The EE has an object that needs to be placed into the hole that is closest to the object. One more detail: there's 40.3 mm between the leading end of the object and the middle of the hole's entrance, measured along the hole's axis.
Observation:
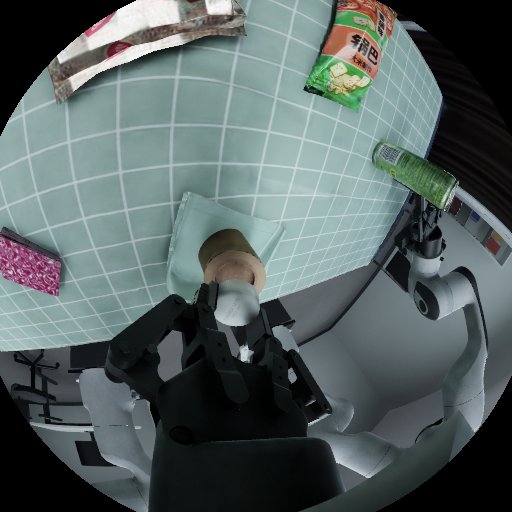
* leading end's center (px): [235, 298]
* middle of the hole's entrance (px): [234, 279]
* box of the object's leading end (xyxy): [212, 278, 259, 314]
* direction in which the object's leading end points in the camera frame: [-0.03, -0.46, 0.89]
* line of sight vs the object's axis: 40°
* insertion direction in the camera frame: [-0.12, -0.36, 0.92]
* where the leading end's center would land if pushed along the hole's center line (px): [234, 277]
